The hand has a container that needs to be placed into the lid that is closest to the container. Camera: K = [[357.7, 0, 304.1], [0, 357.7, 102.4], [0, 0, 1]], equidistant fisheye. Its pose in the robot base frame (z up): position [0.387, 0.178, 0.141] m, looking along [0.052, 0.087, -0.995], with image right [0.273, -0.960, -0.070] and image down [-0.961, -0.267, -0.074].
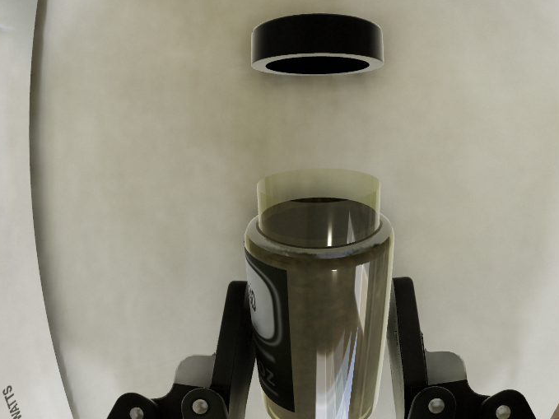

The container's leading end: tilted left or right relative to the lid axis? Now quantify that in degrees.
0°
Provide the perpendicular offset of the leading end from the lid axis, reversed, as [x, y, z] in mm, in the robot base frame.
[-0.1, 0.6, -18.9]
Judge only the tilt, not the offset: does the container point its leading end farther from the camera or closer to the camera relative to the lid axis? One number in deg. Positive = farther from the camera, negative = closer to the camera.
-7
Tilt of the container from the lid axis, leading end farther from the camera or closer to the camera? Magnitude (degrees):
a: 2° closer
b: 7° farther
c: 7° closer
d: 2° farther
c
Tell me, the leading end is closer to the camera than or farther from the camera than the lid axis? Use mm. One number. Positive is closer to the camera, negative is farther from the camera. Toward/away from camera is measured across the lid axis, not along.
18.9
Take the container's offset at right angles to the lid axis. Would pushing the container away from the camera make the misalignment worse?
No
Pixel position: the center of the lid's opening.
[317, 66]
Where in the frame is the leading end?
[318, 182]
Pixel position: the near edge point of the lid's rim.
[317, 56]
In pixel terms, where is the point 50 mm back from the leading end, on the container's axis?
[320, 324]
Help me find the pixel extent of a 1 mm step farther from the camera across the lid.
0.5
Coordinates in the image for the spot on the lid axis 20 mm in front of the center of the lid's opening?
[318, 126]
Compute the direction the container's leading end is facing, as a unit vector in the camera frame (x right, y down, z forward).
[-0.02, -1.00, -0.05]
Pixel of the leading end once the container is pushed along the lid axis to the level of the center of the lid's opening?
[317, 55]
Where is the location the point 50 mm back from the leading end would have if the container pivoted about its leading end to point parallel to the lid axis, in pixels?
[318, 335]
